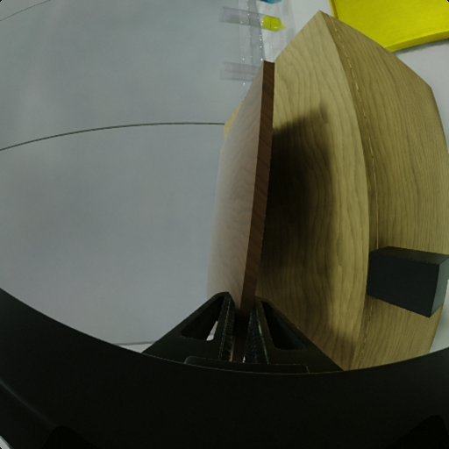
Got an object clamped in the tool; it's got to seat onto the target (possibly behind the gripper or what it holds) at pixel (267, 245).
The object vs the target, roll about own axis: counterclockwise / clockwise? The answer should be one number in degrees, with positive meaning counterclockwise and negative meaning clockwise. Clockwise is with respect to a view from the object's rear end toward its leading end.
-1.4
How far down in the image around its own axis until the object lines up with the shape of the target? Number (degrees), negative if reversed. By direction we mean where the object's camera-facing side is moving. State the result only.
-1.4
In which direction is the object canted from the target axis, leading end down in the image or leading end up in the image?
down
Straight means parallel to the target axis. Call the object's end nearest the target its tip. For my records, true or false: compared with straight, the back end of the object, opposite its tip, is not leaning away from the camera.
False
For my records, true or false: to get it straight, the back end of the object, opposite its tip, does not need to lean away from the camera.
True
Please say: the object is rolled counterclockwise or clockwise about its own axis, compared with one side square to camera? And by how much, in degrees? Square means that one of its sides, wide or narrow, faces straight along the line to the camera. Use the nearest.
clockwise, 4.1 degrees
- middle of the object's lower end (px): (228, 228)
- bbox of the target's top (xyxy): [223, 8, 322, 445]
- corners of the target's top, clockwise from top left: (319, 8), (322, 445), (237, 331), (223, 126)
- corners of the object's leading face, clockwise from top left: (275, 62), (235, 399), (210, 290), (225, 150)
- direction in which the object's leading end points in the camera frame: [0.99, 0.10, 0.14]
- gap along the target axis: 28 mm
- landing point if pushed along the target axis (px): (265, 224)
